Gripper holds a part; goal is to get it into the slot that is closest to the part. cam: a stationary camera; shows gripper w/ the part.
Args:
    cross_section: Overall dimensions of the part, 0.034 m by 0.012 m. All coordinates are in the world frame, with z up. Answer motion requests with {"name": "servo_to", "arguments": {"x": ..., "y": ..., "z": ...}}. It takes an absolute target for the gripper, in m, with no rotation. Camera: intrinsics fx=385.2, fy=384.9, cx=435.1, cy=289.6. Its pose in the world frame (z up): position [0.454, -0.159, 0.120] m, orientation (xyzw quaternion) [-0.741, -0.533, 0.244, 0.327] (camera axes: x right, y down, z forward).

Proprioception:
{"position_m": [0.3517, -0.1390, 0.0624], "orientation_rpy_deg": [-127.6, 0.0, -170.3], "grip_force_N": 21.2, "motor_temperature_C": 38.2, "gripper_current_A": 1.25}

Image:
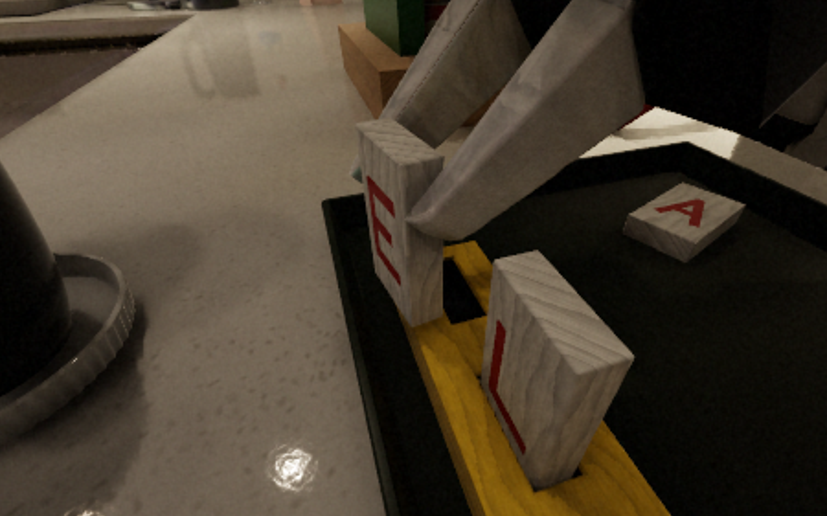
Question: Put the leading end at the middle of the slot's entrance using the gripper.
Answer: {"name": "servo_to", "arguments": {"x": 0.3503, "y": -0.1208, "z": 0.0593}}
